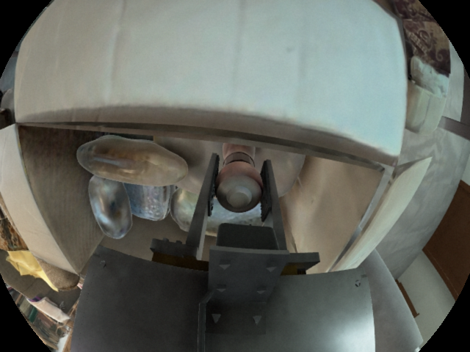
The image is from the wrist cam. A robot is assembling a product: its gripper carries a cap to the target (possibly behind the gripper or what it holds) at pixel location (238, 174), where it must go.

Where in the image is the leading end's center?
(238, 181)
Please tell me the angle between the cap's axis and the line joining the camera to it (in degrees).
29°
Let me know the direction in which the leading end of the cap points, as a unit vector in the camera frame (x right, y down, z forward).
[0.01, -0.46, 0.89]
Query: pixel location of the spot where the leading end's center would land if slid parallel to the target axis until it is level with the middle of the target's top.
(238, 170)
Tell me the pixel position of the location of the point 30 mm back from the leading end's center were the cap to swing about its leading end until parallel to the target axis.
(238, 199)
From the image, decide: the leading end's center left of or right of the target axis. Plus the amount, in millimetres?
right, 0.2 mm
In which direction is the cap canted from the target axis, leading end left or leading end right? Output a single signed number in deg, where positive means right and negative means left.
-1
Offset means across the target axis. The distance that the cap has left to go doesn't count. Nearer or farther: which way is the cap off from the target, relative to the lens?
Nearer
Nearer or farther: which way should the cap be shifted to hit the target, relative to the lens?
Farther
